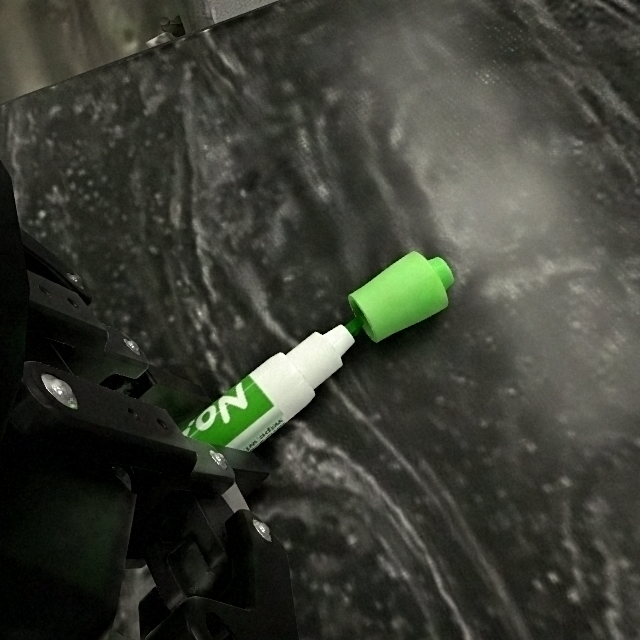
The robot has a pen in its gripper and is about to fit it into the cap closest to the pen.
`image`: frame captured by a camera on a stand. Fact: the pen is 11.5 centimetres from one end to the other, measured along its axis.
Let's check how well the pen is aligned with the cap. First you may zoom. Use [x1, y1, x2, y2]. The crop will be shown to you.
[250, 270, 380, 400]
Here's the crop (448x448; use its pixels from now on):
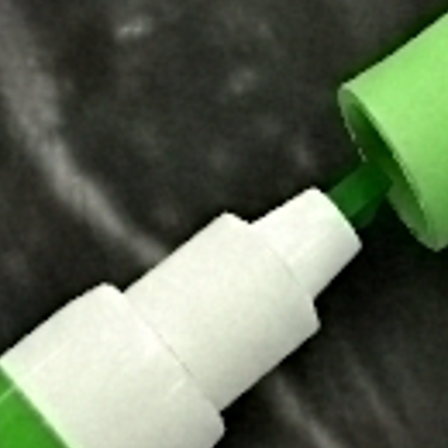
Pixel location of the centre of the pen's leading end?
[382, 176]
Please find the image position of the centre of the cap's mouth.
[386, 169]
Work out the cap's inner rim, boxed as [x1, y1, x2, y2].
[345, 102, 428, 237]
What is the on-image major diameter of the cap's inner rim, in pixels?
157 px
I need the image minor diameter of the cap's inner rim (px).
27 px
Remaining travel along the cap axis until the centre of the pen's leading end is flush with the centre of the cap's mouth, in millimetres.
0.5 mm
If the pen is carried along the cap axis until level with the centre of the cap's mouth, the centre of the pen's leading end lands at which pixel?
[387, 173]
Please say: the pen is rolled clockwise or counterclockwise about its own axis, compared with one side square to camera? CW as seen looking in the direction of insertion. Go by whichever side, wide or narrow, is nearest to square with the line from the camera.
counterclockwise
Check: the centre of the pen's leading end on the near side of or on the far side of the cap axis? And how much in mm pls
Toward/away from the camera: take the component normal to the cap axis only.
far side, 0.5 mm
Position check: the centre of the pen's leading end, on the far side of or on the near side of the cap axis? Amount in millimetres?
far side, 0.5 mm
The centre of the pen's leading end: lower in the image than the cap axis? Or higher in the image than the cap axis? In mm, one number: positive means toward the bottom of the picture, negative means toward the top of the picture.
0.3
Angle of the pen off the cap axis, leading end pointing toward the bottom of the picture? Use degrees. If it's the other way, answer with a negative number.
-8.3
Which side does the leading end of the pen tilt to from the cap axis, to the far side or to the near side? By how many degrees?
far side, 2.8°
